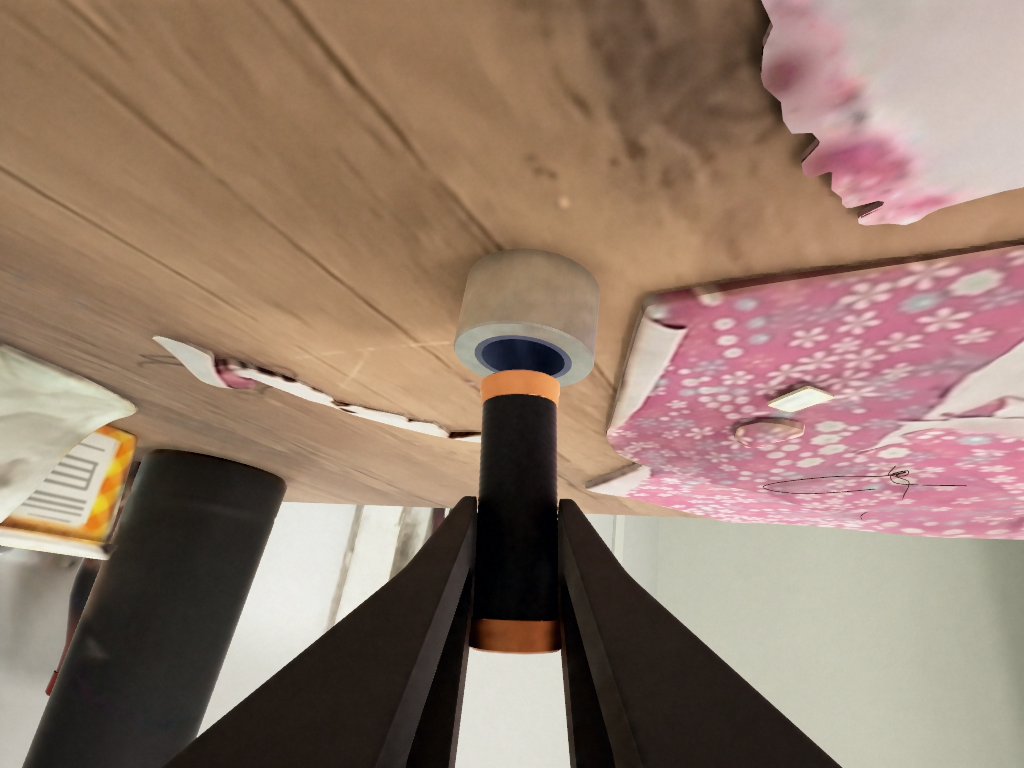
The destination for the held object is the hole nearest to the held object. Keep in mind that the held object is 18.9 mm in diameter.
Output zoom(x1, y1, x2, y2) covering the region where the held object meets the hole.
zoom(300, 240, 700, 640)
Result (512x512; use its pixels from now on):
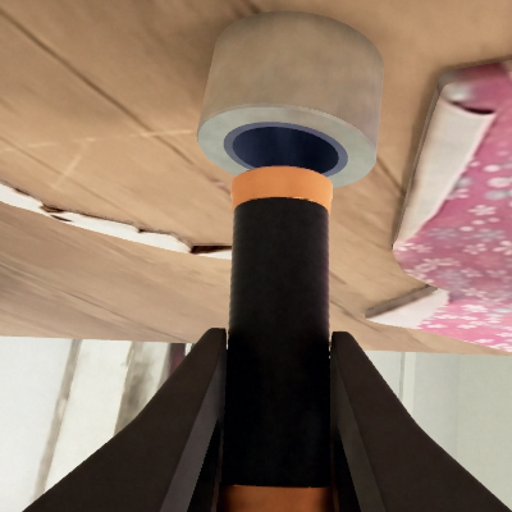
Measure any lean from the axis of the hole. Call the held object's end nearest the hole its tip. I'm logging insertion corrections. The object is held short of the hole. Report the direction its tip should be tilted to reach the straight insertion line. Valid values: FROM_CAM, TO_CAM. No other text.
FROM_CAM
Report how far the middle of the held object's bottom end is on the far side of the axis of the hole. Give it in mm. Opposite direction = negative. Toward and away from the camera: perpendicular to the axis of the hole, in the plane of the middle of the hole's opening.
-0.3
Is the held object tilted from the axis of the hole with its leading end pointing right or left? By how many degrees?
left, 7°
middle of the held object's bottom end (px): [281, 183]
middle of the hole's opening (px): [285, 153]
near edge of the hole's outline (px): [289, 127]
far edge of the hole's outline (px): [281, 175]
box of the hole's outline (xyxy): [232, 126, 338, 176]
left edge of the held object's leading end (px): [230, 182]
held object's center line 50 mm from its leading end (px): [276, 474]
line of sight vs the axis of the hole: 64°
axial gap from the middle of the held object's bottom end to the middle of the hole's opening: 6.6 mm
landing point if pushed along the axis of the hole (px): [286, 152]
